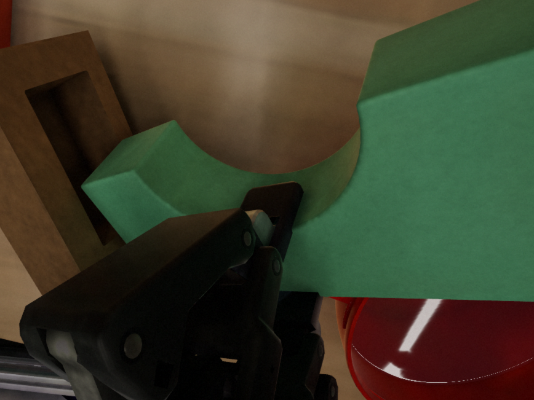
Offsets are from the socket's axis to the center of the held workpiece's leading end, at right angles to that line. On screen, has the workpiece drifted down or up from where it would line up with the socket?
Down

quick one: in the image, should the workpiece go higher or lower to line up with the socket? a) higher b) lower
a

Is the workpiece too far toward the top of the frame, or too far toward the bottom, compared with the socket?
Too far toward the bottom

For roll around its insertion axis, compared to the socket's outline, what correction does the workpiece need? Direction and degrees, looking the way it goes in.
Clockwise 13°

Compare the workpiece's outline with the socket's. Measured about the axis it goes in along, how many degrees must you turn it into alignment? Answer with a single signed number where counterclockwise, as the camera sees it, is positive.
-13 degrees

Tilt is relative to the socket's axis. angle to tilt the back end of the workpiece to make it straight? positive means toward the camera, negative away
-4°

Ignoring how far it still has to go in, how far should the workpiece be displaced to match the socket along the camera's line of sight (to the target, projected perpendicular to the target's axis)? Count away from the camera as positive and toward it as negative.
-19 mm

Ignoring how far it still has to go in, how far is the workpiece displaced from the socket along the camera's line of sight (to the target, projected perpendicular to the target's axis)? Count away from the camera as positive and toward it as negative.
+19 mm
